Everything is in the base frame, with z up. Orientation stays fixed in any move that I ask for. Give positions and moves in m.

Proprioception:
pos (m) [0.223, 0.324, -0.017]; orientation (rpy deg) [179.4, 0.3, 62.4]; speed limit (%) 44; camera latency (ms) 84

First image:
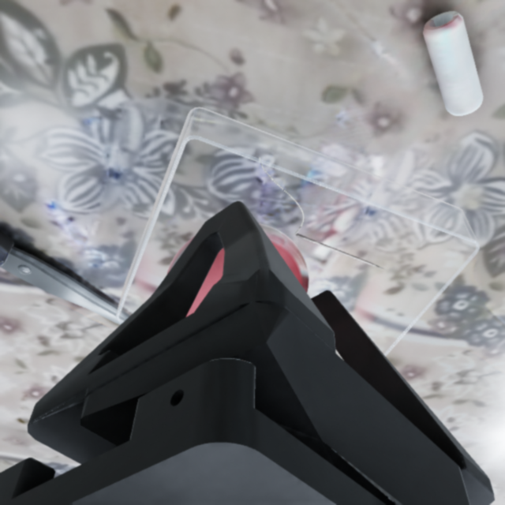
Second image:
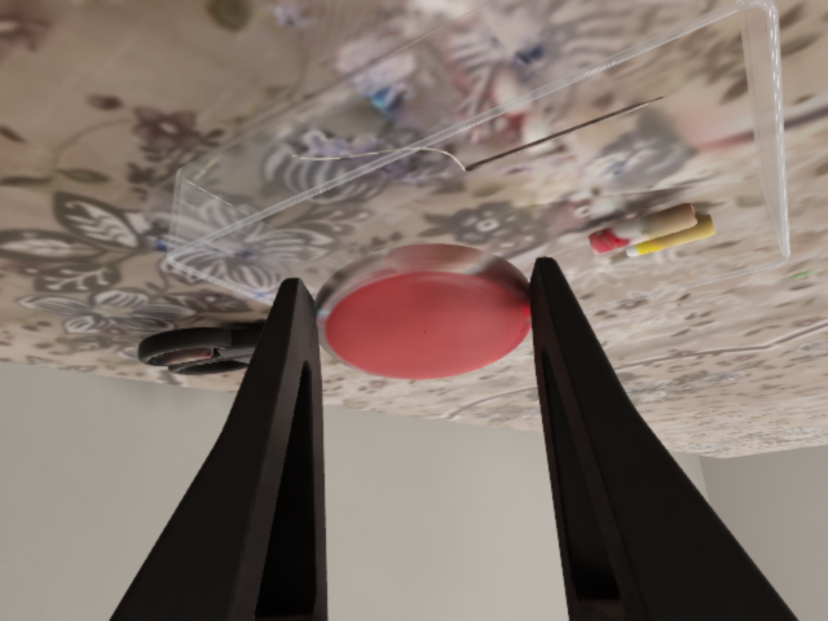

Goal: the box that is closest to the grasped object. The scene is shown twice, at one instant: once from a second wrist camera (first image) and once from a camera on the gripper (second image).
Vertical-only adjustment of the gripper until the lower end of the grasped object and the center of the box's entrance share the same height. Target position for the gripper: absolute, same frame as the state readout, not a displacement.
[0.223, 0.324, -0.023]
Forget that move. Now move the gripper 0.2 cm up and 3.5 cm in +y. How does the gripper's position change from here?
[0.000, 0.035, 0.002]
